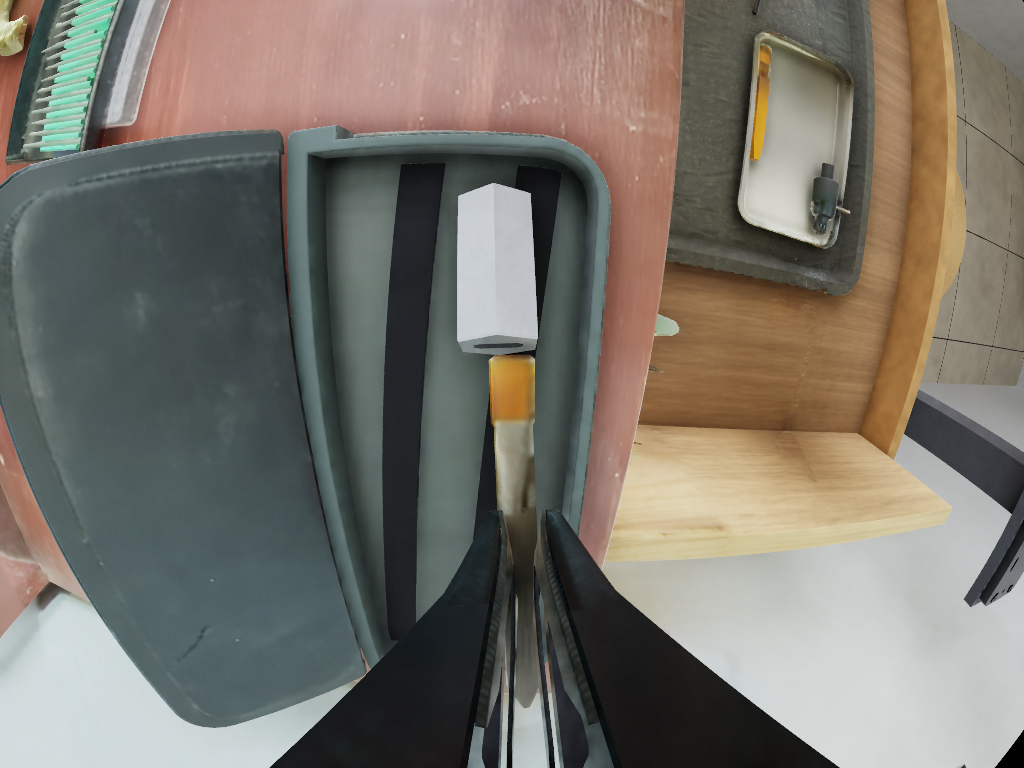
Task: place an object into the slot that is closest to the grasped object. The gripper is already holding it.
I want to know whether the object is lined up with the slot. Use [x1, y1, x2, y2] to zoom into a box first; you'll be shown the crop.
[370, 320, 620, 570]
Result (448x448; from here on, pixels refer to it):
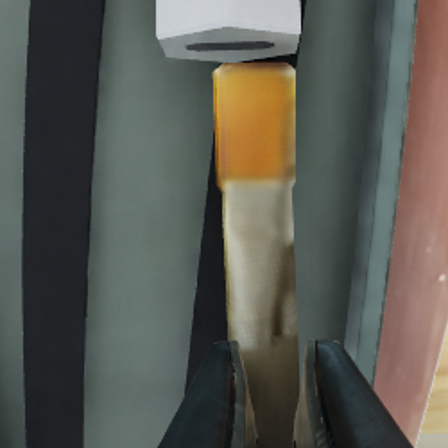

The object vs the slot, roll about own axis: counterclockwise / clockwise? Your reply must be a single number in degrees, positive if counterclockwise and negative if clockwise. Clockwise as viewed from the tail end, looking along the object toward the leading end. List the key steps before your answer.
Across its leading end, its midline runs from (214, 64) to (292, 63)
Matched to the slot, that would run from (213, 65) to (295, 62)
So it's rolled about 15° clockwise
Answer: -15

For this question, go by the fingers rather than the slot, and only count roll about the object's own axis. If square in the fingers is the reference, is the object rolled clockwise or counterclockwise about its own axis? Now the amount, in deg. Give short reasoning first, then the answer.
Across its leading end, its midline runs from (214, 64) to (292, 63)
Square in the fingers, that would run from (213, 65) to (294, 62)
So it's rolled about 15° clockwise
Answer: 15° clockwise

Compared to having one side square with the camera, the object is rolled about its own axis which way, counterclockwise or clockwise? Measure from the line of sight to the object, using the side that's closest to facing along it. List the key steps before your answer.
Across its leading end, its midline runs from (214, 64) to (292, 63)
Square to the camera, that would run from (213, 65) to (295, 62)
So it's rolled about 16° clockwise
Answer: clockwise

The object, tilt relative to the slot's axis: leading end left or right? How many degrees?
0°

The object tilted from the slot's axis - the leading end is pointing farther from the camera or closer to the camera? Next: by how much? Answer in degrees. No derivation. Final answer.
6° closer

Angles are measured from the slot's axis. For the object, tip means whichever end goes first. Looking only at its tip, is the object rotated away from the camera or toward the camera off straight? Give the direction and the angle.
Toward the camera, 6°
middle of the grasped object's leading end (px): (254, 63)
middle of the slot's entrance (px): (230, 46)
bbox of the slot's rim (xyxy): [184, 41, 274, 51]
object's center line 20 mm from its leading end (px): (260, 227)
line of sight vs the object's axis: 84°
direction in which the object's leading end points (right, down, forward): [-0.04, -1.00, 0.05]
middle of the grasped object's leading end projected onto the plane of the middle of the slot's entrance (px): (253, 46)
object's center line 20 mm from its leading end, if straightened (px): (259, 228)
